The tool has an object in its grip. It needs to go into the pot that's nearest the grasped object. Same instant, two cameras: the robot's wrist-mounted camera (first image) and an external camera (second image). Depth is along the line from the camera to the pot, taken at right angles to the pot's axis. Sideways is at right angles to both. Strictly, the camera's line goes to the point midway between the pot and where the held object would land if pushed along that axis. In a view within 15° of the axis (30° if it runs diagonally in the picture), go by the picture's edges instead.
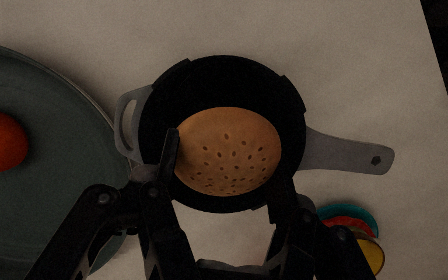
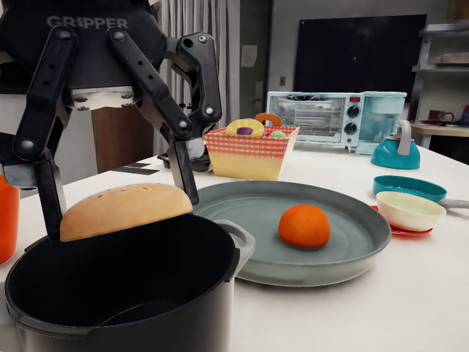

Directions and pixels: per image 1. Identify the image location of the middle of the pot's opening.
(223, 142)

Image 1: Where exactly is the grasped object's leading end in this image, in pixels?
(224, 149)

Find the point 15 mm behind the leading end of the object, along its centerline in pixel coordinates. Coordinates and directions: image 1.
(224, 168)

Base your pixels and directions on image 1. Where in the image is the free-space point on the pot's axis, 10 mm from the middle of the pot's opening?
(223, 148)

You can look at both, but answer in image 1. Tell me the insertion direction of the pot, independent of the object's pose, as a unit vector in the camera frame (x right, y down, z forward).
[-0.03, -0.33, 0.94]

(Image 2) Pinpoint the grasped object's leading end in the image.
(132, 225)

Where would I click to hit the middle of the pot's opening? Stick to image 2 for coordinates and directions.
(134, 249)

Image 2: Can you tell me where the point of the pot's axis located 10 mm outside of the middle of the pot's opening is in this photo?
(133, 233)

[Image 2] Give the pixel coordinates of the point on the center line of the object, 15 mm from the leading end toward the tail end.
(127, 198)

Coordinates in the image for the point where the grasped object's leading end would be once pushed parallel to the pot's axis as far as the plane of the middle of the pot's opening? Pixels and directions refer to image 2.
(134, 250)

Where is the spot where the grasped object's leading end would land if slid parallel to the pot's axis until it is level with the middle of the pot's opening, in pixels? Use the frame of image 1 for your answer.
(224, 141)

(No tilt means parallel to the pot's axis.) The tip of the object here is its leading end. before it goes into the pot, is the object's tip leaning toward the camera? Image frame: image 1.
yes

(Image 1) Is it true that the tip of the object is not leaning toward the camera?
No

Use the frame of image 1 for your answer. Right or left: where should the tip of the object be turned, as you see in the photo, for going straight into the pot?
left

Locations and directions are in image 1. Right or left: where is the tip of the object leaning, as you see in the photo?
right

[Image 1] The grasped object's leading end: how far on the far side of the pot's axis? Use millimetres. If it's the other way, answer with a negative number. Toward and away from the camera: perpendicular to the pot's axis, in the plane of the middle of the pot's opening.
-0.9

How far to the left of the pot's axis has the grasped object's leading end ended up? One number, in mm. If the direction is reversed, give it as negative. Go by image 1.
-0.8
